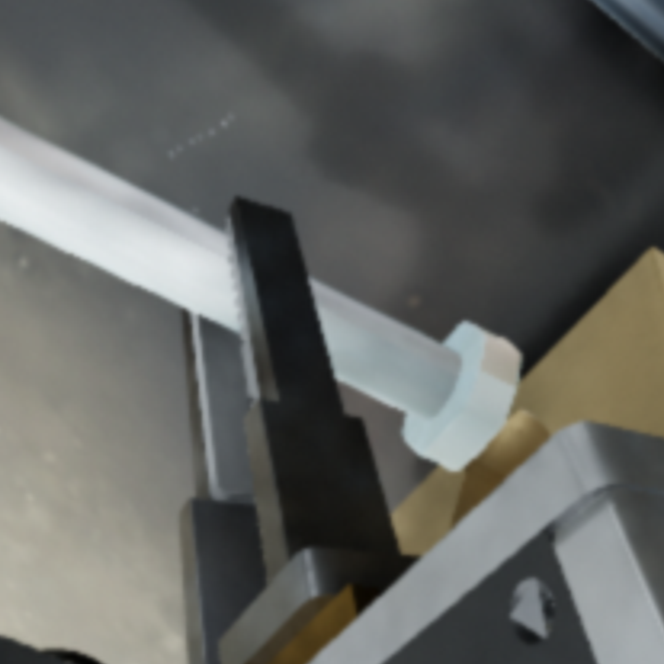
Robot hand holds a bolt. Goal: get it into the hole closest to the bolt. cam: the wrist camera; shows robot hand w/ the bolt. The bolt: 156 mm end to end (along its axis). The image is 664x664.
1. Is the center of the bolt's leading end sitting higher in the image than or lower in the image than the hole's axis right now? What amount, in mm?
15.2 mm higher
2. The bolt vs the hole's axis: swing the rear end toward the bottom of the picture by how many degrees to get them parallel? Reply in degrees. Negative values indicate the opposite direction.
-1
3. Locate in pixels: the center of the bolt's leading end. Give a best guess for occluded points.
(483, 407)
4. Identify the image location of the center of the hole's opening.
(497, 486)
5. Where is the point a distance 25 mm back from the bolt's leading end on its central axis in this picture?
(392, 362)
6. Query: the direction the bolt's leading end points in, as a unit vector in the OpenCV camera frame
[0.85, 0.41, 0.33]
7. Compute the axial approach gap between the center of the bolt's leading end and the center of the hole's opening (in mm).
12.3
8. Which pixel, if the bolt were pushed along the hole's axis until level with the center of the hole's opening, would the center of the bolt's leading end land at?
(525, 429)
